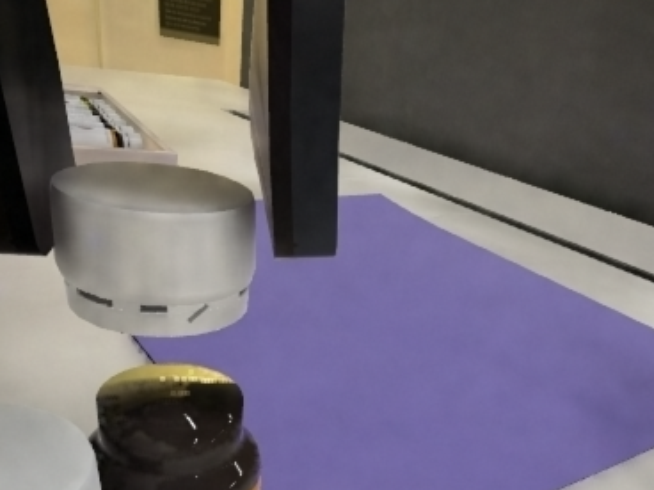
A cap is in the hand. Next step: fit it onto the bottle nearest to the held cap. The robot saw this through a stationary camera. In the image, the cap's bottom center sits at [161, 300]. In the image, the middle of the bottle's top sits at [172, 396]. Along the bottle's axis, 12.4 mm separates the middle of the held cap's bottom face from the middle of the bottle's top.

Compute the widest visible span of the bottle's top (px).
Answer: 147

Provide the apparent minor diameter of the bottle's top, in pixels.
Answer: 73

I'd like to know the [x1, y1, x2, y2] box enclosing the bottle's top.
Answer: [96, 363, 243, 436]

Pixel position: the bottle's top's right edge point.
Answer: [243, 395]

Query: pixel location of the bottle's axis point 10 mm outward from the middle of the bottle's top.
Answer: [170, 325]

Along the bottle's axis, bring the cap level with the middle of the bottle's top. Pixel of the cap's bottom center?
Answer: [163, 388]

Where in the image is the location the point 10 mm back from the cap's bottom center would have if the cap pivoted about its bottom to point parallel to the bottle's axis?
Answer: [158, 216]

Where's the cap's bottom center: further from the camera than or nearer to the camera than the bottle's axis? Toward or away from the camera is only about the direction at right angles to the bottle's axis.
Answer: Further

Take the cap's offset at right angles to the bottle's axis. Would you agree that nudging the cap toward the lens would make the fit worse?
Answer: No

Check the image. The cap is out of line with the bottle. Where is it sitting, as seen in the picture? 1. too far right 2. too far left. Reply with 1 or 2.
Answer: 2

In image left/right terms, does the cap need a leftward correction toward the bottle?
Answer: No
